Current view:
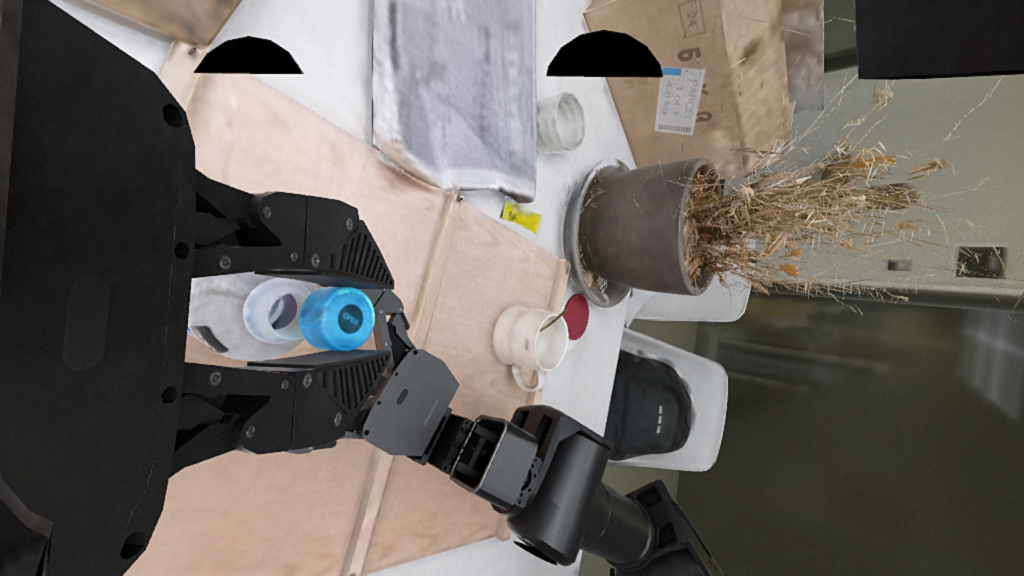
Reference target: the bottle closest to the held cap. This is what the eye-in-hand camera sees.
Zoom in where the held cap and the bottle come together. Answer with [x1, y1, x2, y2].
[210, 250, 380, 420]
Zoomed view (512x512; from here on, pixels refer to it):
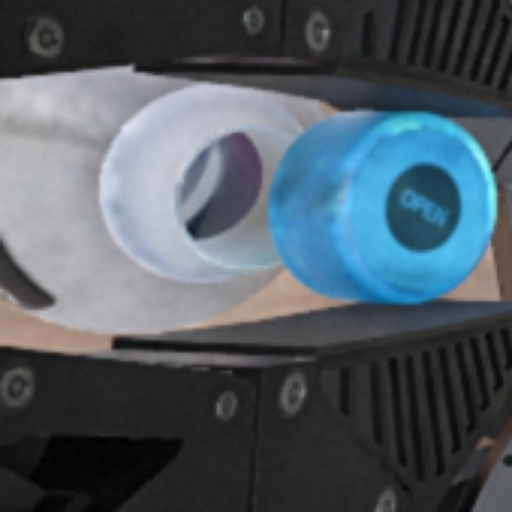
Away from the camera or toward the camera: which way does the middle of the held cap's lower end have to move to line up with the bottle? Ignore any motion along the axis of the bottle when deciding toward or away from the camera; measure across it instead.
Toward
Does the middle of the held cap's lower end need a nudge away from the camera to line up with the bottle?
No
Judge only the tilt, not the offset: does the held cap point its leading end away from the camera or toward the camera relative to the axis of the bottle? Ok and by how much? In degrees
Toward, 7°
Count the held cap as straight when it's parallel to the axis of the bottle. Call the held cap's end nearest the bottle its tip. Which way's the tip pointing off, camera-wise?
Toward the camera.
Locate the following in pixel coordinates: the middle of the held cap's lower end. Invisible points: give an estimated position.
(356, 205)
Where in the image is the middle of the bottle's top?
(253, 196)
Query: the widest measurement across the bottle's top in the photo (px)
167 px
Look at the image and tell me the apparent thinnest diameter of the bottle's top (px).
150 px
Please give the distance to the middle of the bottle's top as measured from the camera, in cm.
22.5 cm
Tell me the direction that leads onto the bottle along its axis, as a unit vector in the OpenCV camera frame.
[-0.76, -0.09, 0.65]
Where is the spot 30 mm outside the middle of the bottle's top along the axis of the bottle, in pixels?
(340, 223)
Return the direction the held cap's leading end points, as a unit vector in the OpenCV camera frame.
[-0.86, 0.01, 0.52]
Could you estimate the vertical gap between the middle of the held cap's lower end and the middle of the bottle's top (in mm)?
7.6 mm
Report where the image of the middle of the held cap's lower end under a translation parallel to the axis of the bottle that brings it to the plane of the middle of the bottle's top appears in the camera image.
(335, 199)
